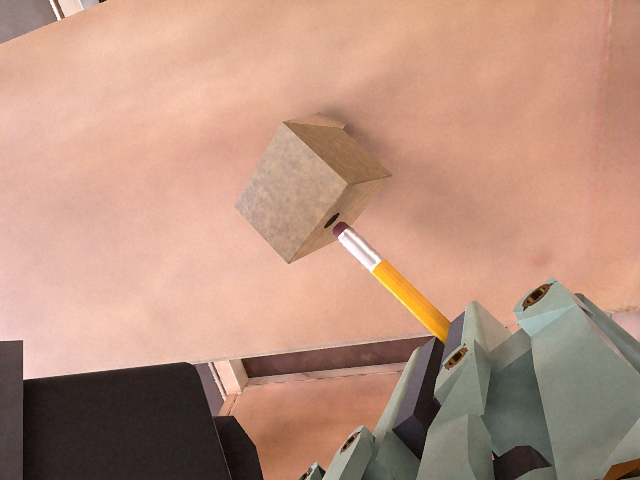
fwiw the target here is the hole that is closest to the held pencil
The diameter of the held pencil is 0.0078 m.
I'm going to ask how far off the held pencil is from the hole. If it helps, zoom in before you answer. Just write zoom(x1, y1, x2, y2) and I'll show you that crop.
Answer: zoom(290, 180, 390, 280)
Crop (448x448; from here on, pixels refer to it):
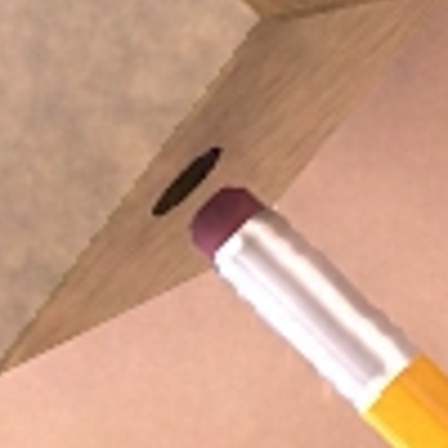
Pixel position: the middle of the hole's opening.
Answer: [187, 182]
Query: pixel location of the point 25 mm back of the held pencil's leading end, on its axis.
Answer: [418, 408]
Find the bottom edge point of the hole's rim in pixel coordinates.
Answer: [153, 216]
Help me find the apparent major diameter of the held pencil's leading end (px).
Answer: 77 px
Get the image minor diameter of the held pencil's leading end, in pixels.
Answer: 16 px
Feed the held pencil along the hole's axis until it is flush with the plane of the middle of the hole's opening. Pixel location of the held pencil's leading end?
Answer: [189, 186]
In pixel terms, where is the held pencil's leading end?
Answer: [209, 206]
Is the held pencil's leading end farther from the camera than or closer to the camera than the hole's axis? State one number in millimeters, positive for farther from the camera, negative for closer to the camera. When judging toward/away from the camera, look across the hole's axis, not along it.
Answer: +1.7
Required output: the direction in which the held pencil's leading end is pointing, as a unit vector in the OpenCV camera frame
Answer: [-0.69, -0.69, 0.21]
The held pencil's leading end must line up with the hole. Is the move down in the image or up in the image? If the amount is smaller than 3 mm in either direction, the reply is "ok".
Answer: ok
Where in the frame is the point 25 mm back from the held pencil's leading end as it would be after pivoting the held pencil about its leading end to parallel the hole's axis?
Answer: [416, 410]
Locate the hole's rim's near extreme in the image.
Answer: [179, 174]
